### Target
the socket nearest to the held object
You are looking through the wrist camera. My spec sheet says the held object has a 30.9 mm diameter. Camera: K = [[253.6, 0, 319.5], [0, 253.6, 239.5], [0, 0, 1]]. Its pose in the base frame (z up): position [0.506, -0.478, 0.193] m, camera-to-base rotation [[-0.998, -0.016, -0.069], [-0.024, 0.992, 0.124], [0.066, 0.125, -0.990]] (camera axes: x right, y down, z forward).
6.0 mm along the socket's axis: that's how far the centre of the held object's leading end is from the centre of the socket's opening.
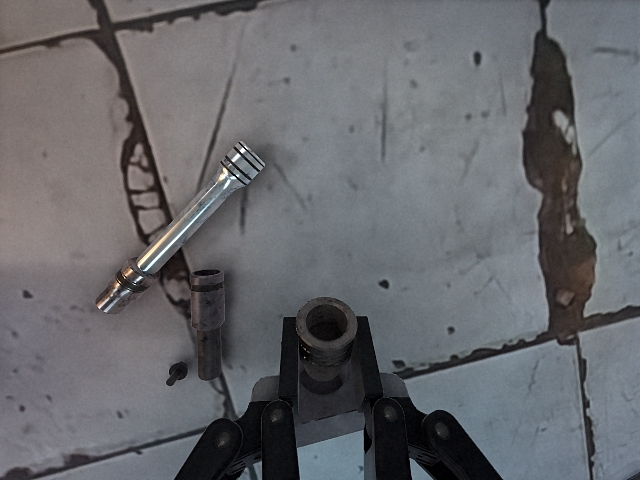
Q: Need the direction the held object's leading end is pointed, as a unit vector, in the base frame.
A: [-0.02, 0.86, -0.52]
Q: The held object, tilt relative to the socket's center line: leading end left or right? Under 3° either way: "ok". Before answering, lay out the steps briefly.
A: Leading end at (322, 361)
30 mm back along its center line: (325, 334)
If it were straight, that would be at (326, 331)
The difference has a component of 0.4 px left
At about 1.88 px/mm, that's 0.4 / 1.88 = 0.2 mm
Its tail end leans asin(0.2 / 30) = 0° that way
So: ok
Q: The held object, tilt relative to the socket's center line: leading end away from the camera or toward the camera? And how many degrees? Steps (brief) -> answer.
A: If it were straight, the held object would be seen about 29° from end-on
It's seen about 26° from end-on
Its tail end leans 29 - 26 = 3° toward the camera, so its leading end points away from the camera
So: Away, 3°
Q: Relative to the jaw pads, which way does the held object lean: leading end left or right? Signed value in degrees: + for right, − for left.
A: 0
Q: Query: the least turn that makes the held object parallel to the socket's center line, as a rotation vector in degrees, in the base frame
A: [3, 0, -1]
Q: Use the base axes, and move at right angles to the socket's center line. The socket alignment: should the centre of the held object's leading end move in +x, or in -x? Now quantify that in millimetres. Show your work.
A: Move right ≈ -0.3 mm, along [-0.99, 0.07, 0.14]
Move away from the camera ≈ -0.1 mm, along [-0.16, -0.46, -0.87]
x: -0.3 × -0.99 + -0.1 × -0.16 = 0.3 mm
So: +x, 0.3 mm
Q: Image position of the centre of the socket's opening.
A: (321, 367)
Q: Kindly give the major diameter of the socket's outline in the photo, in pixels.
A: 52 px
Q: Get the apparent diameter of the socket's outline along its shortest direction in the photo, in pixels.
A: 50 px
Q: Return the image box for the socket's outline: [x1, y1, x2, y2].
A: [295, 343, 347, 394]
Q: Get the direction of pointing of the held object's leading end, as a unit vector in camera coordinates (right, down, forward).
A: [-0.04, 0.79, 0.62]
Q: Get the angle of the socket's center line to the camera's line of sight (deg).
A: 28°
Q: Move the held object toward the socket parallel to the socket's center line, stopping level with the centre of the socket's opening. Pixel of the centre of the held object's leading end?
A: (322, 367)
